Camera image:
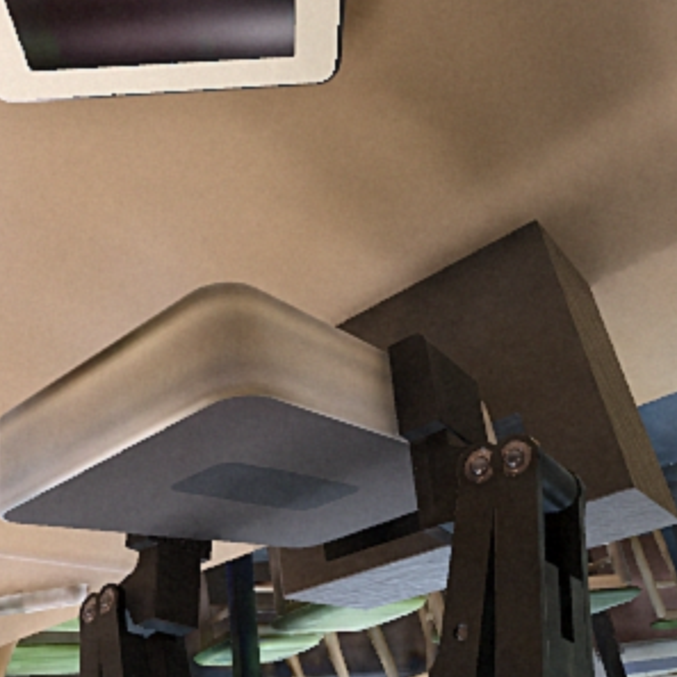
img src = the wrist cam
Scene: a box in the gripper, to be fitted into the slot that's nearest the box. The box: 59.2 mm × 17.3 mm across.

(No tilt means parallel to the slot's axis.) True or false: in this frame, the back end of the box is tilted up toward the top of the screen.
False
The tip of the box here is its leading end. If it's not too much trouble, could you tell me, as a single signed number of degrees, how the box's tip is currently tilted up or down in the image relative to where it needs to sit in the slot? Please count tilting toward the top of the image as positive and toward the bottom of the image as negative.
+4°
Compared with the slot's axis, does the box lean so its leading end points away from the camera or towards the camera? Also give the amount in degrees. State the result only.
3 degrees away
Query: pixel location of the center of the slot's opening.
x=416, y=491
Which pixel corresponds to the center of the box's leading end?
x=394, y=482
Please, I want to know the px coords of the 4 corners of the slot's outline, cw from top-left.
x=316, y=491, x=518, y=411, x=542, y=490, x=325, y=562
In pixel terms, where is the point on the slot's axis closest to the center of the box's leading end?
x=393, y=482
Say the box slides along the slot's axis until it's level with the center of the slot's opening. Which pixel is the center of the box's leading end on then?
x=416, y=491
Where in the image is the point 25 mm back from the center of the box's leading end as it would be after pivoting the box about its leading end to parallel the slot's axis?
x=333, y=457
